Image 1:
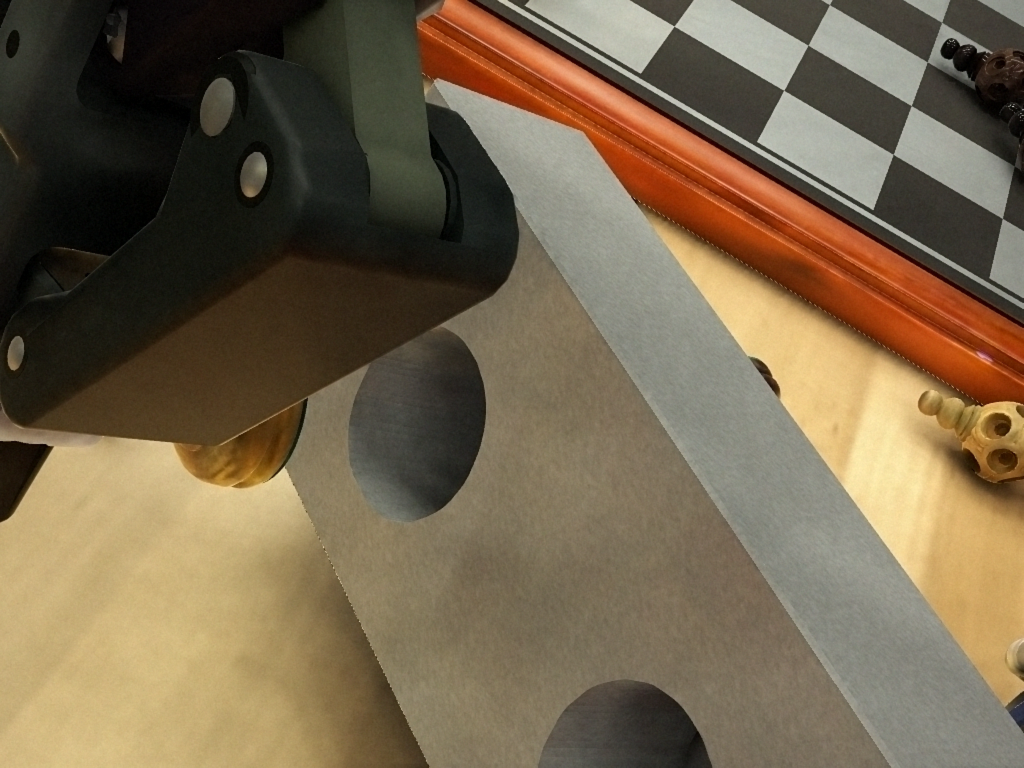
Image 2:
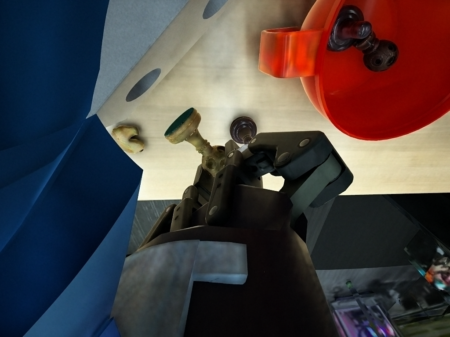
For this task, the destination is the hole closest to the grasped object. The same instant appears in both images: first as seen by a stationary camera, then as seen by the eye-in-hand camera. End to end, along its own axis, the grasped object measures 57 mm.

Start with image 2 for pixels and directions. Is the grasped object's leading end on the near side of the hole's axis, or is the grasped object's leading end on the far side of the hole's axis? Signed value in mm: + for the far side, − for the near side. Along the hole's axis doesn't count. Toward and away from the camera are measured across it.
-3

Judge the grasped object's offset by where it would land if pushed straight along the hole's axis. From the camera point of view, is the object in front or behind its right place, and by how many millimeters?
In front, 3 mm

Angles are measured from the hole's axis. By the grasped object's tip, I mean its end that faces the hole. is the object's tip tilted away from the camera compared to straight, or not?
no

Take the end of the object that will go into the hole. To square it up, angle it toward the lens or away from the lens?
Away from the lens

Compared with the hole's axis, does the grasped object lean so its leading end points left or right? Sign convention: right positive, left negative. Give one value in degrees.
0
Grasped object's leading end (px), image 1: (263, 387)
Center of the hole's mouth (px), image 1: (414, 424)
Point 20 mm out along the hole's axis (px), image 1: (322, 408)
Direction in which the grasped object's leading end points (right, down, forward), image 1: [0.82, 0.06, 0.57]
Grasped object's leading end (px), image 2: (178, 121)
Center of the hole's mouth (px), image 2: (144, 85)
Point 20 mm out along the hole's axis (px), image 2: (164, 106)
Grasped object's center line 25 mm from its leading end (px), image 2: (200, 144)
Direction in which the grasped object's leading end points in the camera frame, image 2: [-0.63, -0.65, -0.43]
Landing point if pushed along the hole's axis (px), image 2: (143, 84)
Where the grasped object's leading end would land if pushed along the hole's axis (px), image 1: (425, 417)
